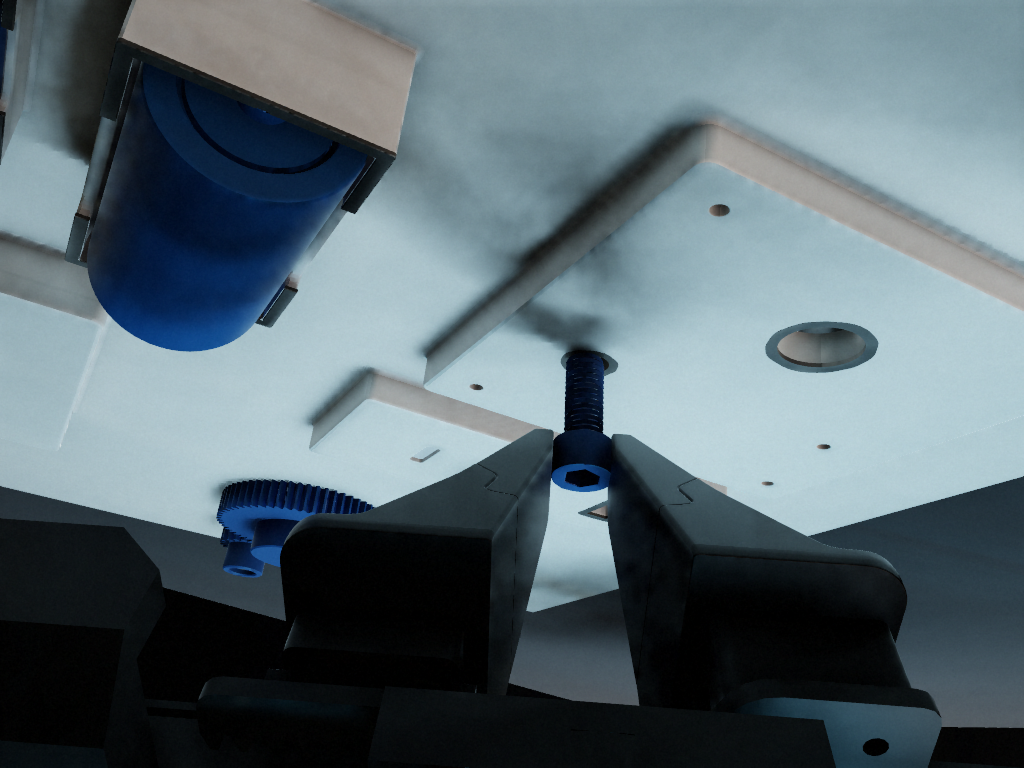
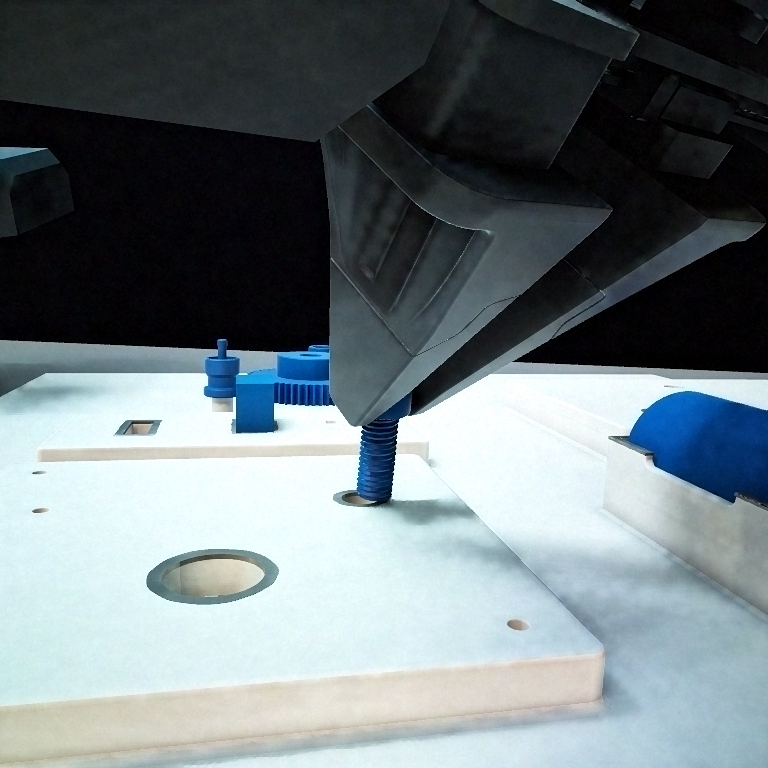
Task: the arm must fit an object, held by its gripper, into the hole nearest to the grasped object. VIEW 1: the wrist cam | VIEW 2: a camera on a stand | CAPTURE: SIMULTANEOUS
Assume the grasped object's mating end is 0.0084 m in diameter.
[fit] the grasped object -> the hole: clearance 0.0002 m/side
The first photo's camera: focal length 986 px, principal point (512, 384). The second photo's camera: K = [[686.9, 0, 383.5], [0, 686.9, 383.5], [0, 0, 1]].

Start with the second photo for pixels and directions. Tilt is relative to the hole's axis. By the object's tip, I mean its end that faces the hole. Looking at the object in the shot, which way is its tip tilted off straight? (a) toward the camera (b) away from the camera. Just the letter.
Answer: b
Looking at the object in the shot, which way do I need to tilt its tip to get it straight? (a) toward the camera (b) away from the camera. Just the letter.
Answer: a
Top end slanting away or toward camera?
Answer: toward
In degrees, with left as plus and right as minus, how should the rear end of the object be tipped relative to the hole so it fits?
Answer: +2°
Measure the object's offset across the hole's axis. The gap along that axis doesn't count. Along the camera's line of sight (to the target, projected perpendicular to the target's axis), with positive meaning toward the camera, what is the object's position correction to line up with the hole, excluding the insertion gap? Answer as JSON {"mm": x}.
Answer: {"mm": -2}
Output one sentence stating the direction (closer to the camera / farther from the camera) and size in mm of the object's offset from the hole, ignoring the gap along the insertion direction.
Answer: The object is 2 mm closer to the camera.
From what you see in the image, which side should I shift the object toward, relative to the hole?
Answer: The left
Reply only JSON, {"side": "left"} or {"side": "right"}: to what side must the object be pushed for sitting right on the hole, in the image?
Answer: {"side": "left"}
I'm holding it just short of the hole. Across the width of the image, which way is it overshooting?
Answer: To the right.
